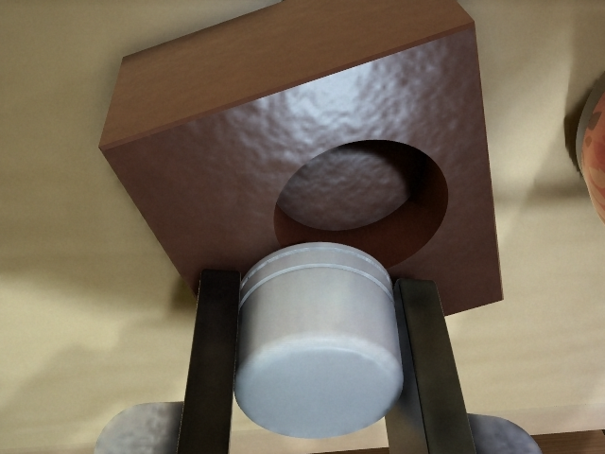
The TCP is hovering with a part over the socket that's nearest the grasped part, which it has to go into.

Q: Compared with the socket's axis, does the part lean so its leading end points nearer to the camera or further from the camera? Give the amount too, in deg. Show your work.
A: Leading end at [314, 298]
20 mm back along its center line: [320, 380]
If it were straight, that would be at [329, 381]
The difference has a component of 2.6 px nearer to the camera
At about 3.34 px/mm, that's 2.6 / 3.34 = 0.8 mm
Its tail end leans asin(0.8 / 20) = 2° that way, so its leading end points further from the camera
Final answer: Further, 2 degrees
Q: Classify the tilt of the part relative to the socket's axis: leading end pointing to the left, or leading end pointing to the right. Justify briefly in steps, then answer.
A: Leading end at [314, 298]
20 mm back along its center line: [320, 380]
If it were straight, that would be at [329, 381]
The difference has a component of 8.8 px to the left
At about 5.66 px/mm, that's 8.8 / 5.66 = 1.6 mm
Its tail end leans asin(1.6 / 20) = 5° that way, so its leading end points to the right
Final answer: Right
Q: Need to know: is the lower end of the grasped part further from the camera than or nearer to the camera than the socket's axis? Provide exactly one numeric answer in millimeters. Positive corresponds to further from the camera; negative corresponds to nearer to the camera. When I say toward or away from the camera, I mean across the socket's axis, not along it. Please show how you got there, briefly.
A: Leading end at [314, 298], socket at [361, 214]
Gap along the axis ≈ 1.5 mm
Pushed straight in, it lands at [314, 293]
Its miss has a component of 65.6 px further from the camera
Scale that way ≈ 3.71 px/mm
Offset = 65.6 / 3.71 = 17.7 mm
Final answer: 17.7
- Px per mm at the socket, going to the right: 5.5
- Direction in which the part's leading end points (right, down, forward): [-0.03, -0.63, 0.78]
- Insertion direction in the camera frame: [-0.12, -0.64, 0.76]
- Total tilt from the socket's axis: 5 degrees
